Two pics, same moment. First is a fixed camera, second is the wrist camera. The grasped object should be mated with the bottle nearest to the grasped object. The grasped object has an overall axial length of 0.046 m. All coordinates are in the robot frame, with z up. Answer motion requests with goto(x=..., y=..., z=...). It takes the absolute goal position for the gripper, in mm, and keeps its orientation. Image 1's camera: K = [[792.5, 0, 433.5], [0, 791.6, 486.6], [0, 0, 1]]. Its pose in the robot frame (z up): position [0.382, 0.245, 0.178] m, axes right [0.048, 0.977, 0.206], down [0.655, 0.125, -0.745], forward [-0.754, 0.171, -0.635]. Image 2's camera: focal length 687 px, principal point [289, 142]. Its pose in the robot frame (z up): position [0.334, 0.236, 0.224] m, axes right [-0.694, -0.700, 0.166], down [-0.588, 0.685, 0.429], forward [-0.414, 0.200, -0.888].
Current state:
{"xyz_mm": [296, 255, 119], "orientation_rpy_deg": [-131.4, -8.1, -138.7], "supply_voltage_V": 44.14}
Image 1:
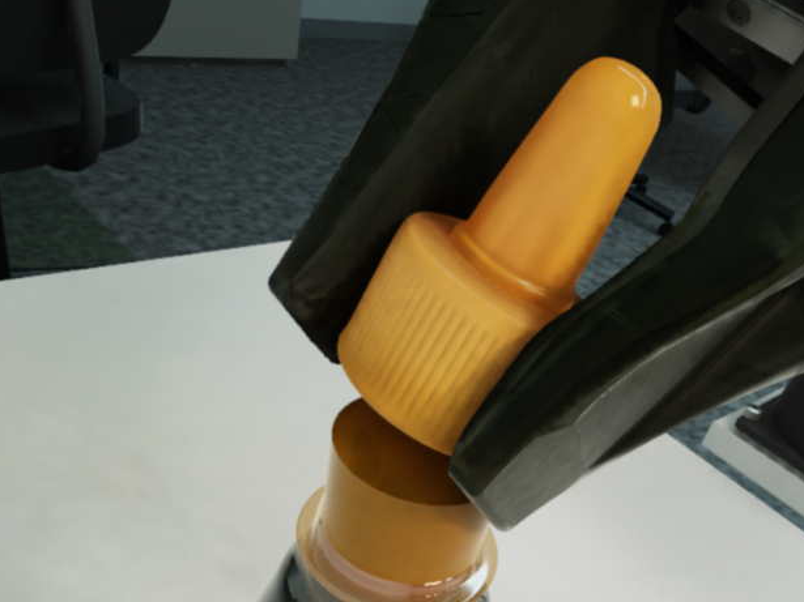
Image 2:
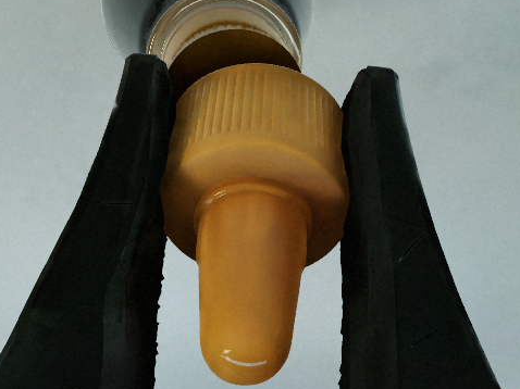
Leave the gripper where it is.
goto(x=296, y=255, z=119)
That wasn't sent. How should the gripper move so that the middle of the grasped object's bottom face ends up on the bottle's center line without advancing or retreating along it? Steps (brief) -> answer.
Now at [296, 255, 119]
Move by [6, -1, 0]
x: 296 + 6 = 302
y: 255 - 1 = 254
z: 119 + 0 = 119
Final answer: goto(x=302, y=254, z=119)
